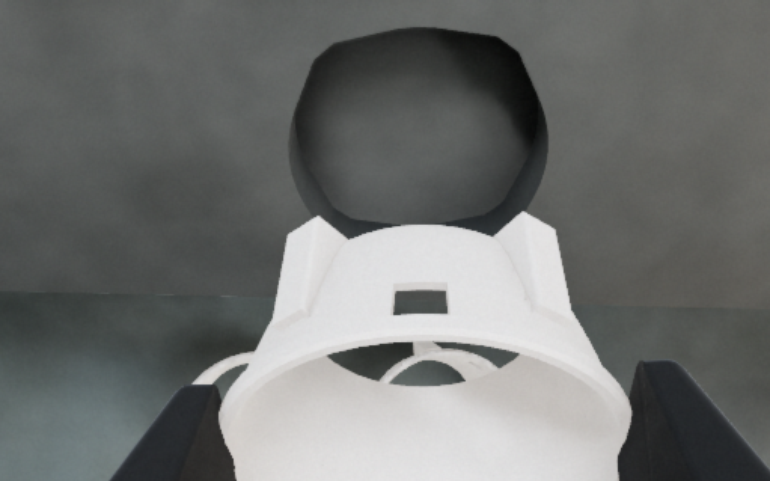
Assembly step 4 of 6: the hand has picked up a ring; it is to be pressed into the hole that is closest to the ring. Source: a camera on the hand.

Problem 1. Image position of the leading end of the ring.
[422, 317]

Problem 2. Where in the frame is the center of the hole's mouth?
[417, 154]

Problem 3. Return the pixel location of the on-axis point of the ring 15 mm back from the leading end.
[423, 440]

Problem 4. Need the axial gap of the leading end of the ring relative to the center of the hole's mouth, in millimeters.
36.6 mm

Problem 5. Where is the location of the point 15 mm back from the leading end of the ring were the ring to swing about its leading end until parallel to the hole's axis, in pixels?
[426, 415]

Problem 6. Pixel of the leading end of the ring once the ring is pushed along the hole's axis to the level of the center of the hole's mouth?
[414, 156]

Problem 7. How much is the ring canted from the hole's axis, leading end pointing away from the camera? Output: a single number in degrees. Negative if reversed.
-14

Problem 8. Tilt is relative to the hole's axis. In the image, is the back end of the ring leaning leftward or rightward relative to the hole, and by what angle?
Leftward, 2°

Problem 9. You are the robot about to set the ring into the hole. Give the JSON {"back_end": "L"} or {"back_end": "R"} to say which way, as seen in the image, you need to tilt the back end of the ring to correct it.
{"back_end": "R"}
